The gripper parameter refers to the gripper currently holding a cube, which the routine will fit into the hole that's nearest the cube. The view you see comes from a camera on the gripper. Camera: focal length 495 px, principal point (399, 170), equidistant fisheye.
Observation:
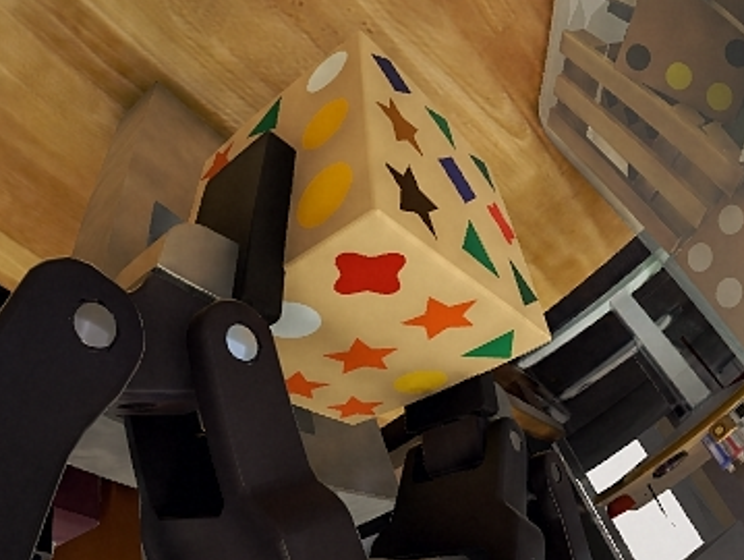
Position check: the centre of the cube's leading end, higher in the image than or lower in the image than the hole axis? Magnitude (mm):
2.5 mm lower

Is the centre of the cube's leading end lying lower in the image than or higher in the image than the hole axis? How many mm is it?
2.5 mm lower

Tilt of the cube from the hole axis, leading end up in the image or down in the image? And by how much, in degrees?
4° up

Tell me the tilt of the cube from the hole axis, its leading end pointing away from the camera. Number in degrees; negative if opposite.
14

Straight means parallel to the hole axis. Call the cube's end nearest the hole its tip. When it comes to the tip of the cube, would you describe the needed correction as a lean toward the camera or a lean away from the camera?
Toward

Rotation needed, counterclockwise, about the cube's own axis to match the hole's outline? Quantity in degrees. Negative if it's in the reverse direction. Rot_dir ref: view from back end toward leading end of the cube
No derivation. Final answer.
1

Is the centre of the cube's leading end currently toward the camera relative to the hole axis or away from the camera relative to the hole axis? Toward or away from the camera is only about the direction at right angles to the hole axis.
toward

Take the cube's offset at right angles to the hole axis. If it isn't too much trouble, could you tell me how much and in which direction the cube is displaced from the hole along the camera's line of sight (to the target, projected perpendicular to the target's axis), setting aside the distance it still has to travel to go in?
11.5 mm toward the camera
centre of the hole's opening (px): (228, 317)
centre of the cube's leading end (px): (271, 296)
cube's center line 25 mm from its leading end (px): (341, 253)
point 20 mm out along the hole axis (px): (275, 281)
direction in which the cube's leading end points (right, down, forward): [-0.78, 0.53, 0.34]
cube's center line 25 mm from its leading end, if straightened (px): (344, 240)
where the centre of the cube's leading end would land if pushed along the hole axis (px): (216, 338)
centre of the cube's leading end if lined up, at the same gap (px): (280, 277)
